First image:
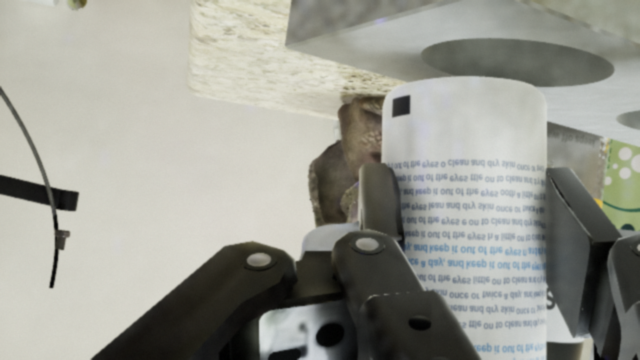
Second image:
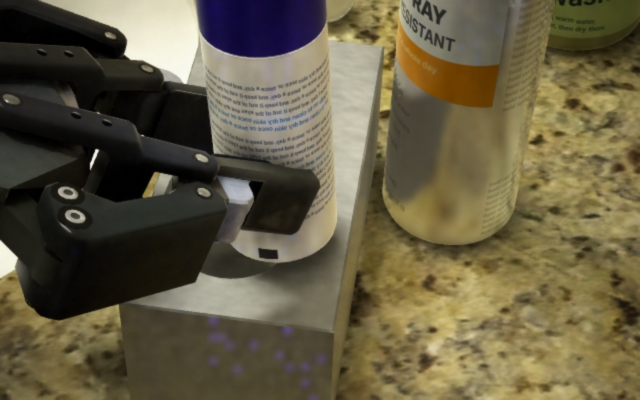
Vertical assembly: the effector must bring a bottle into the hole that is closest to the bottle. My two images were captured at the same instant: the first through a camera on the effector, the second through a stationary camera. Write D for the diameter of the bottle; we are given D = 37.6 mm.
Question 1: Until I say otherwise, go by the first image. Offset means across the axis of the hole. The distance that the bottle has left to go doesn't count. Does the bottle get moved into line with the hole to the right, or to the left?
right
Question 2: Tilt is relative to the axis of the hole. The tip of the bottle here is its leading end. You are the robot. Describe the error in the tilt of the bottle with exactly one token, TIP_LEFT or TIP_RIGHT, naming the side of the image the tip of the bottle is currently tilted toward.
TIP_LEFT
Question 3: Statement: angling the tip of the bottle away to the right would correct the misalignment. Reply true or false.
true
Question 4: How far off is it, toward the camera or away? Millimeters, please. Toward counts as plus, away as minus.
-12.3 mm
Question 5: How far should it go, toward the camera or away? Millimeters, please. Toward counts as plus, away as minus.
+12.3 mm
